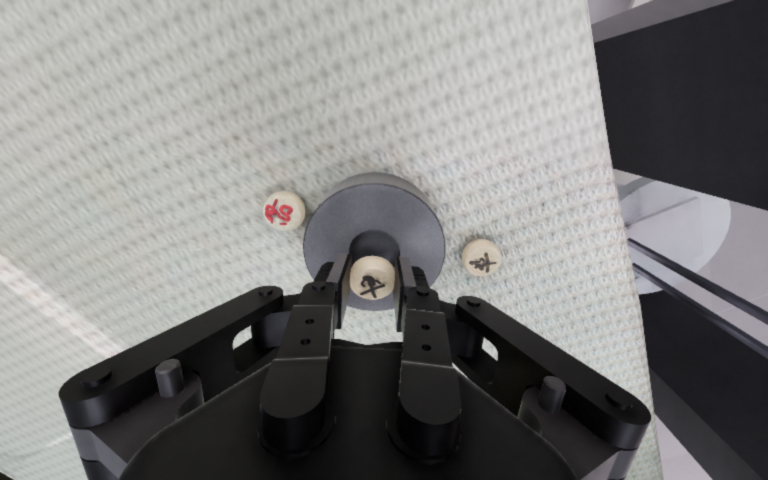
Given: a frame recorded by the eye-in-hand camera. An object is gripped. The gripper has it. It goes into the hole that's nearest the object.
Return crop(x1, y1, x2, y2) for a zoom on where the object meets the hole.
crop(300, 200, 420, 320)
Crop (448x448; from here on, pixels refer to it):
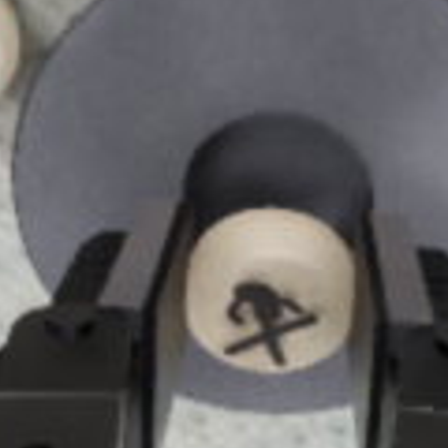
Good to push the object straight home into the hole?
No. Tilt the object's rear end 12° closer to the camera, pivoting on its leading end. Move the object 4.6 mm closer to the camera. Then guide it straight in.
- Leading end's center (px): (272, 266)
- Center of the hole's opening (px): (277, 200)
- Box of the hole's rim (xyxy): [181, 111, 373, 283]
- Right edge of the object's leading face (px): (353, 271)
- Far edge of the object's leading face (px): (268, 323)
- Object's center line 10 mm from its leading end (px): (269, 314)
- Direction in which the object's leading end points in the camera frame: [0.01, -0.60, 0.80]
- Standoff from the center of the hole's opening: 12.3 mm
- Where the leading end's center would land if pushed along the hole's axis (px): (275, 226)
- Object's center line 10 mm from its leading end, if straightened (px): (269, 302)
